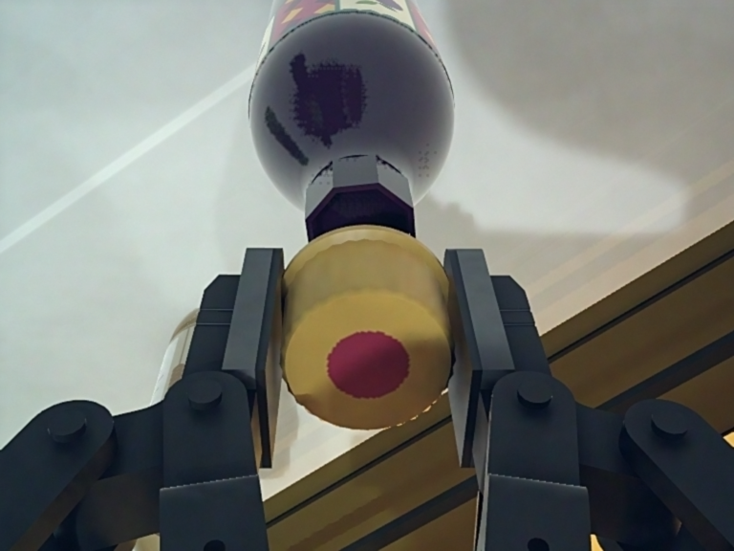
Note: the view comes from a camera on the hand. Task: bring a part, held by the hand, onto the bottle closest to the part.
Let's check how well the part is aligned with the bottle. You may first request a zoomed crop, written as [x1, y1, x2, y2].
[170, 140, 500, 470]
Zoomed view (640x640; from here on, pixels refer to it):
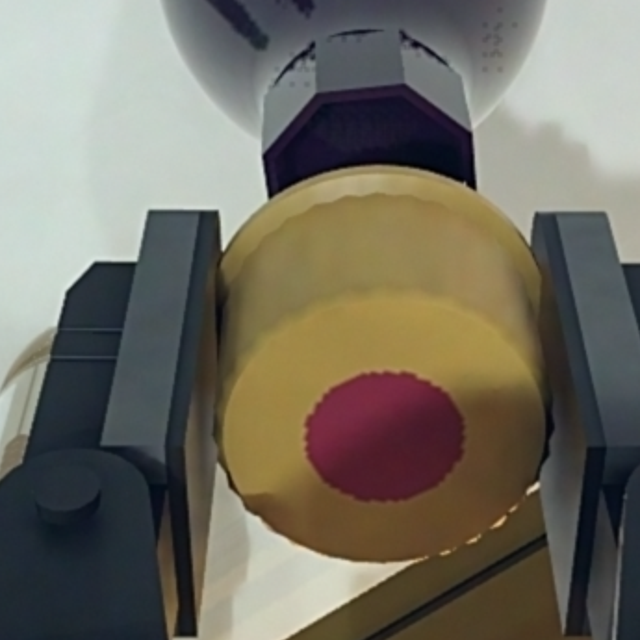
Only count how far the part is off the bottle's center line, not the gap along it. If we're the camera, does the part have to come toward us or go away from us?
away from us
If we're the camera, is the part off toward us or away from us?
toward us
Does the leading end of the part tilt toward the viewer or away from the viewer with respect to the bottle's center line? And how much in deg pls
0°
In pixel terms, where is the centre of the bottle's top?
x=371, y=184
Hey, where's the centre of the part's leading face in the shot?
x=376, y=317
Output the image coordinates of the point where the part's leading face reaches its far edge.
x=385, y=453
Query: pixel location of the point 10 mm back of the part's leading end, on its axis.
x=380, y=374
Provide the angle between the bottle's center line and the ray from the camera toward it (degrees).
28°
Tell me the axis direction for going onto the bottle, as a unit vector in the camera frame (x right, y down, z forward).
[-0.03, -0.50, 0.86]
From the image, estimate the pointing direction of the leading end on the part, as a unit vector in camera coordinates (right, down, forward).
[-0.04, -0.50, 0.87]
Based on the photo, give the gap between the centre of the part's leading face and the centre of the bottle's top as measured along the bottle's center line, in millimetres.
33 mm
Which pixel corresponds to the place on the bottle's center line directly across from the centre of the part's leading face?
x=381, y=338
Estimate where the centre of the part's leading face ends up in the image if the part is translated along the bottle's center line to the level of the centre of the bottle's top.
x=367, y=165
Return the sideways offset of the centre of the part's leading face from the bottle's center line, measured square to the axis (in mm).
3 mm
